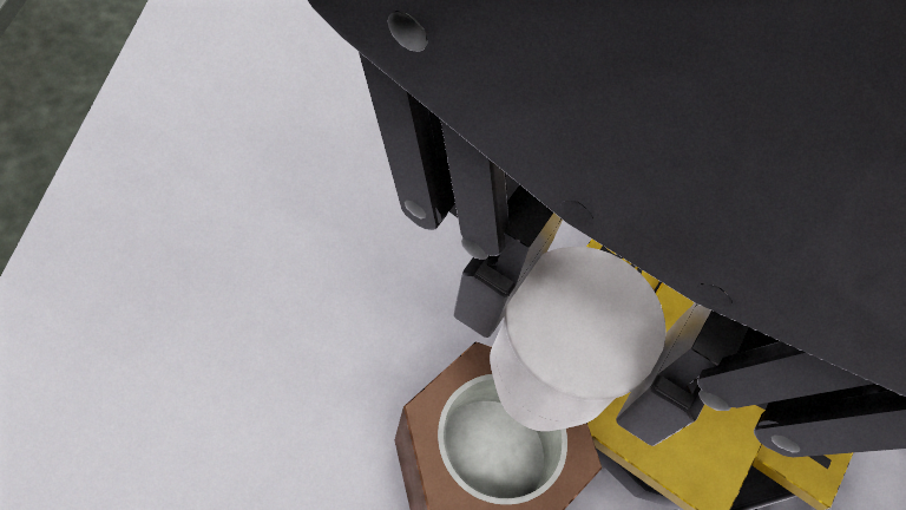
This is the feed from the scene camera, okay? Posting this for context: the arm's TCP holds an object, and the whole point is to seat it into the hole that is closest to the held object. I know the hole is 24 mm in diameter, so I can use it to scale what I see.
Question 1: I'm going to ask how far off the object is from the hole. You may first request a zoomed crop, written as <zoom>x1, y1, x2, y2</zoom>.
<zoom>390, 220, 680, 510</zoom>
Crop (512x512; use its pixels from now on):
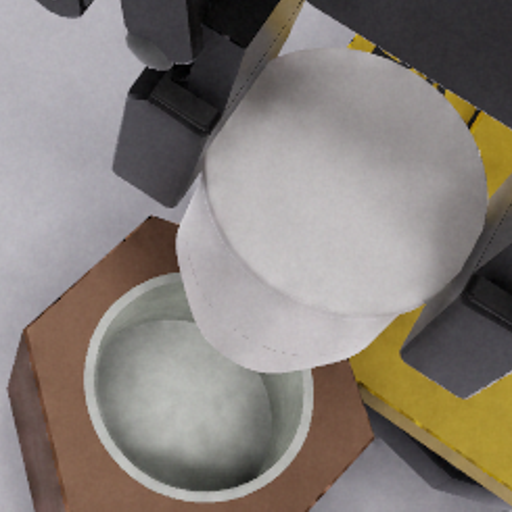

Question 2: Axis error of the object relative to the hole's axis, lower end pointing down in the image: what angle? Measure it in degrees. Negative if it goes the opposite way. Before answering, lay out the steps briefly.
Lower end at (283, 267)
20 mm back along its center line: (330, 198)
If it were straight, that would be at (335, 197)
The difference has a component of 2.1 px down in the image
At about 10.05 px/mm, that's 2.1 / 10.05 = 0.2 mm
Its tail end leans asin(0.2 / 20) = 1° that way, so its lower end points up in the image
Final answer: -1

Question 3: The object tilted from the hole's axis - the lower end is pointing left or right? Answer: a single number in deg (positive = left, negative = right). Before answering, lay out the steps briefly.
Lower end at (283, 267)
20 mm back along its center line: (330, 198)
If it were straight, that would be at (335, 197)
The difference has a component of 4.6 px left
At about 10.5 px/mm, that's 4.6 / 10.5 = 0.4 mm
Its tail end leans asin(0.4 / 20) = 1° that way, so its lower end points right
Final answer: -1

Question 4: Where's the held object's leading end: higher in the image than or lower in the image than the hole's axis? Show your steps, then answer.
Lower end at (283, 267), hole at (199, 382)
Gap along the axis ≈ 16.4 mm
Pushed straight in, it lands at (249, 313)
Its miss has a component of 71.3 px up in the image
Scale that way ≈ 8.58 px/mm
Offset = 71.3 / 8.58 = 8.3 mm
Final answer: higher

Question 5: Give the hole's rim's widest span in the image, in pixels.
218 px

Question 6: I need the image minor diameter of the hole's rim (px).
203 px

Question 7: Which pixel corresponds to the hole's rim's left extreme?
(93, 378)

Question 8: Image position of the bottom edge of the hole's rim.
(203, 492)

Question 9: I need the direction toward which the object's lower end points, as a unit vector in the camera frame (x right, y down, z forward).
[-0.11, 0.45, 0.89]

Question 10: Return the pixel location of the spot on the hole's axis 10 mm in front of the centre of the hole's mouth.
(217, 358)

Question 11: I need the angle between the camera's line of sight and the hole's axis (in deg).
18°
